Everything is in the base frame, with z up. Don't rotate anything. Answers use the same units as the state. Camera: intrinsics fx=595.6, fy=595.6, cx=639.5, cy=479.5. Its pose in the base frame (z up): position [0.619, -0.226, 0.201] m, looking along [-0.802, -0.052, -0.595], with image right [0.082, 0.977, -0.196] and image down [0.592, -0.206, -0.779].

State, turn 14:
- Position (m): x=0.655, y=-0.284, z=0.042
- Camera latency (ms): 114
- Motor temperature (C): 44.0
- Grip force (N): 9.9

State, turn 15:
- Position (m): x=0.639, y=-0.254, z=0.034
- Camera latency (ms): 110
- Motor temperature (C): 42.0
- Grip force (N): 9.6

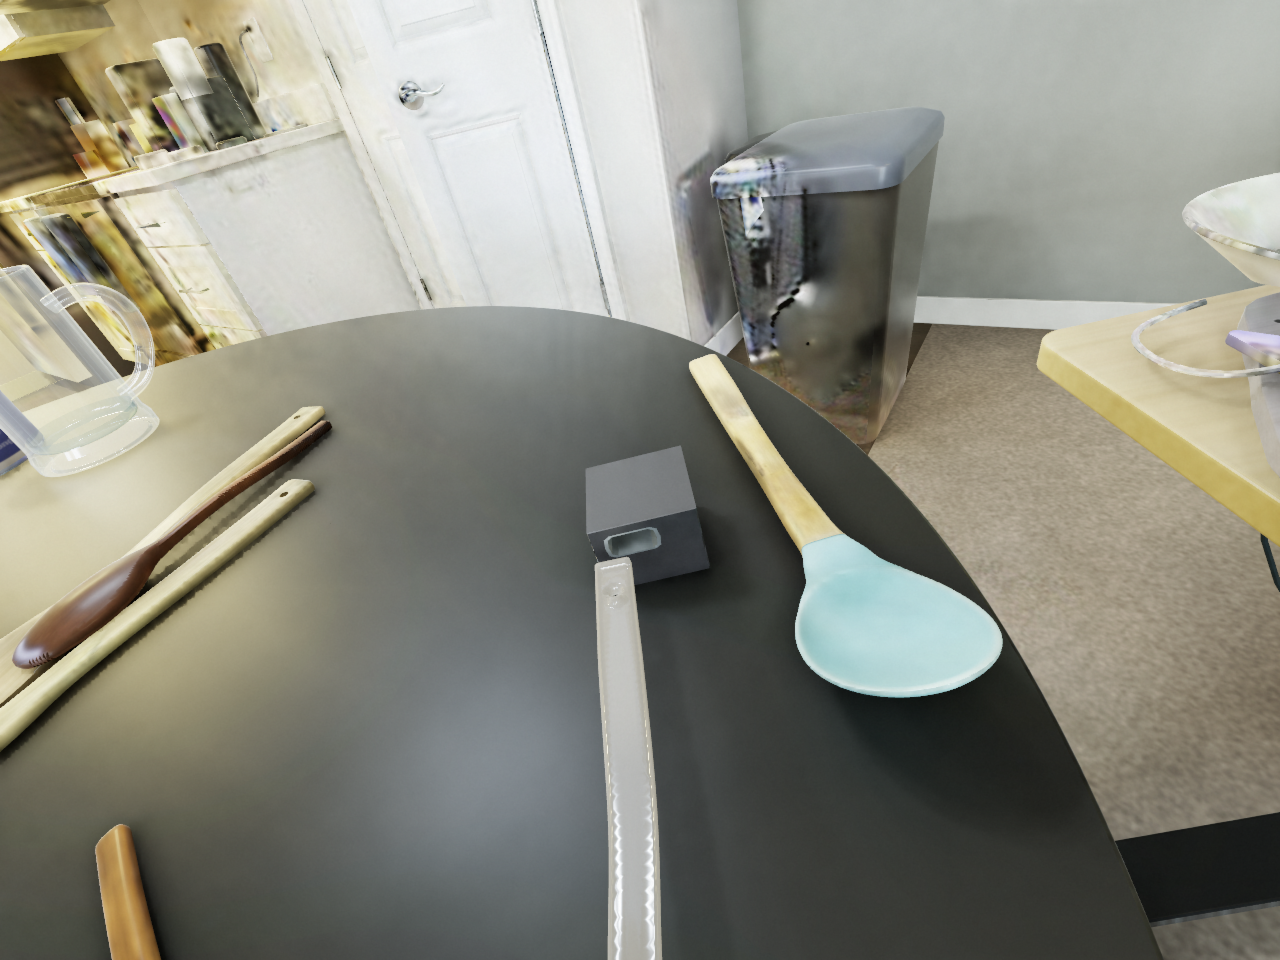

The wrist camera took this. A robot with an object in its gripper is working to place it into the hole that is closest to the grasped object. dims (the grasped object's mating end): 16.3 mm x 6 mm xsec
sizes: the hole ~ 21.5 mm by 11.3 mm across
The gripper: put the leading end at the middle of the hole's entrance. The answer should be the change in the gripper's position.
x=-0.007, y=0.010, z=0.003
